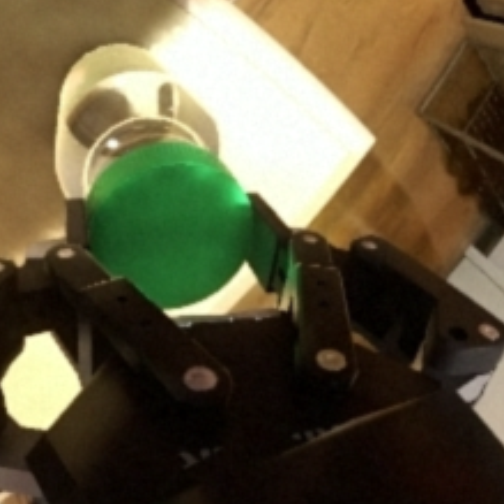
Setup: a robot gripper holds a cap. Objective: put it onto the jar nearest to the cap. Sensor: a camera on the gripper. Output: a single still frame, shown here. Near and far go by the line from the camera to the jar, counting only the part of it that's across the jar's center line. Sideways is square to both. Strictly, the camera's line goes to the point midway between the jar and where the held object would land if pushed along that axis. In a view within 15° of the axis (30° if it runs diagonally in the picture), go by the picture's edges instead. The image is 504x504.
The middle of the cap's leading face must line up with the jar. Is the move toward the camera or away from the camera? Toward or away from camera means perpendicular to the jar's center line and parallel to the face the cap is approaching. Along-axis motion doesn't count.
toward

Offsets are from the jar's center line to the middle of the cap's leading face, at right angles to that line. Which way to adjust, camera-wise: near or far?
Near.

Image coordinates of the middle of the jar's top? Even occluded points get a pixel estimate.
[149, 181]

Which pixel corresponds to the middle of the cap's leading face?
[164, 219]

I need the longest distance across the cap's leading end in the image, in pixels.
162 px

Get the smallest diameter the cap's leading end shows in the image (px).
139 px

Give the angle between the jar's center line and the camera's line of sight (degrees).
26 deg

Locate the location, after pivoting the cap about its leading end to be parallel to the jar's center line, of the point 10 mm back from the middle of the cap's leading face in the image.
[169, 233]

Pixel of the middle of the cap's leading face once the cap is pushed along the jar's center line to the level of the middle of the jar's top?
[152, 188]
